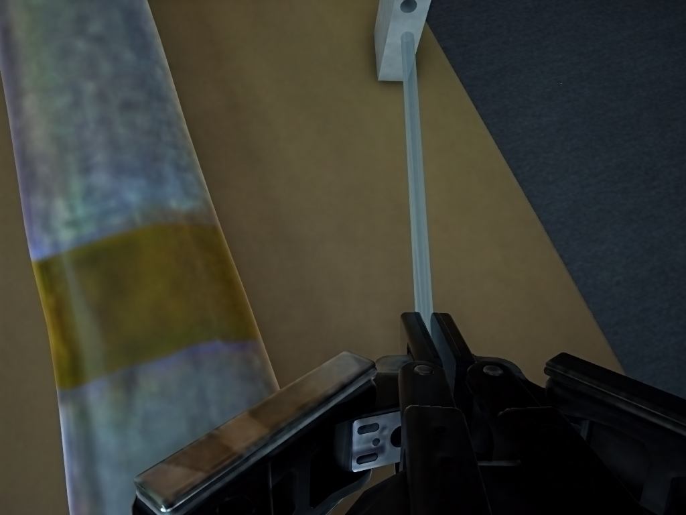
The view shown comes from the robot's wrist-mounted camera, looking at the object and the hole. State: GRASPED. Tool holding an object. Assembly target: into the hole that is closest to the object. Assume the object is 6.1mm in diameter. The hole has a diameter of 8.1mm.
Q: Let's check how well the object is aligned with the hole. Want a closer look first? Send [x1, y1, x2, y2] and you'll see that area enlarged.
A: [350, 0, 480, 130]
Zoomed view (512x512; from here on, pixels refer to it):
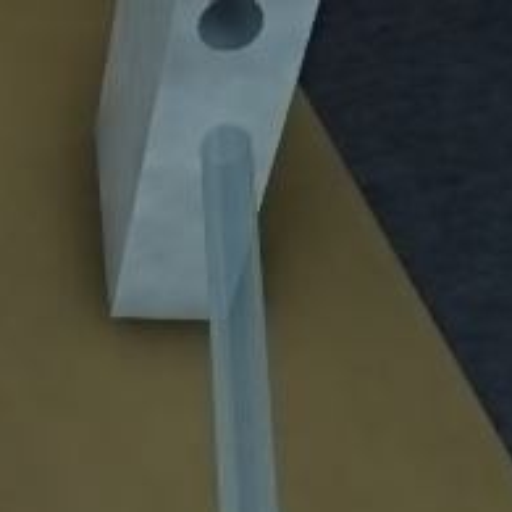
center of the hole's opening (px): (230, 23)
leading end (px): (226, 144)
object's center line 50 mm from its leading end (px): (246, 469)
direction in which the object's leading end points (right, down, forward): [0.01, -0.90, 0.43]
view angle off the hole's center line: 43°
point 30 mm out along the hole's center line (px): (251, 215)
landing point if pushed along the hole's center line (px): (214, 26)
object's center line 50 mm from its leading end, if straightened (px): (263, 493)
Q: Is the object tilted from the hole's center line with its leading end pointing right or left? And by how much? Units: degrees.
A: right, 2°
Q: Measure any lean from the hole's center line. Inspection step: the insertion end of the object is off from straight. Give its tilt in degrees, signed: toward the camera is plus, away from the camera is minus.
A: -5°
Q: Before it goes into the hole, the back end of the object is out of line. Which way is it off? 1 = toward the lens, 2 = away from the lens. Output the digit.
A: 1
